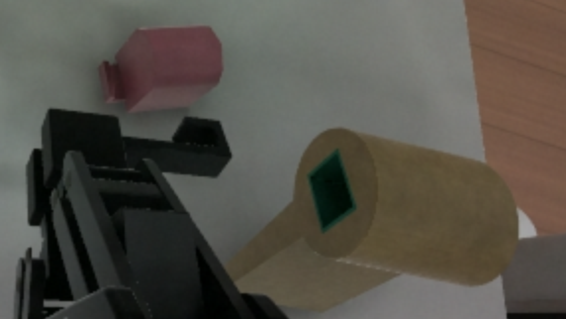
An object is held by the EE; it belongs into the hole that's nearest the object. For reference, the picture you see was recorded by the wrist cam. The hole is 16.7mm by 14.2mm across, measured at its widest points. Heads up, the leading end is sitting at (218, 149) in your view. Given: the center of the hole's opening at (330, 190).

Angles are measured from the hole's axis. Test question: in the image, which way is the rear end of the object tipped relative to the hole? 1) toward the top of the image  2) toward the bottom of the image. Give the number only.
2
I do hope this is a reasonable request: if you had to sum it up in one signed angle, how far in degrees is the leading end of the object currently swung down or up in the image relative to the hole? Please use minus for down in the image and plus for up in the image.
+6°
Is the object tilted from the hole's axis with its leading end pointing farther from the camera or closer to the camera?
farther
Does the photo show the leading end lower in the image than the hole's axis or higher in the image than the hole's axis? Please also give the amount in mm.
4.6 mm higher
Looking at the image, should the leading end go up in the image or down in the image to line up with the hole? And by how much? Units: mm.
4.6 mm down
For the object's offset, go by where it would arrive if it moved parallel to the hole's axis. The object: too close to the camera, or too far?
Too close
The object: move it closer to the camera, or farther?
Farther
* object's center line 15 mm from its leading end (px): (169, 143)
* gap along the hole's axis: 37.0 mm
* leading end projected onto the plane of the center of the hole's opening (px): (337, 175)
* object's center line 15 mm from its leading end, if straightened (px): (168, 137)
